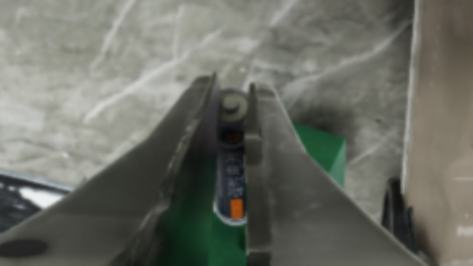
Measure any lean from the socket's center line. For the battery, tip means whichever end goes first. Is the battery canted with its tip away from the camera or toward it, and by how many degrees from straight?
Tip away from the camera, 12°
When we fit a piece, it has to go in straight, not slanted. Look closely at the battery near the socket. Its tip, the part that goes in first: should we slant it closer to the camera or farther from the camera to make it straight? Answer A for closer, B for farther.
A
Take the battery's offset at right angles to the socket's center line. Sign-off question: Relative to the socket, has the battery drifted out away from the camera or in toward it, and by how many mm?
Out away from the camera, 7.4 mm
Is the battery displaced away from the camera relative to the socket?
Yes
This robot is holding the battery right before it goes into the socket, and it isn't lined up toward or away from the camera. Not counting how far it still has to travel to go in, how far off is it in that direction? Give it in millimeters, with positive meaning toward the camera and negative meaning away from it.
-7.4 mm
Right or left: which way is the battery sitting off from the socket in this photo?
left
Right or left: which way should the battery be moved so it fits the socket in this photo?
right
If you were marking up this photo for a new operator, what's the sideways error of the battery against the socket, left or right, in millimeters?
Left, 4.9 mm
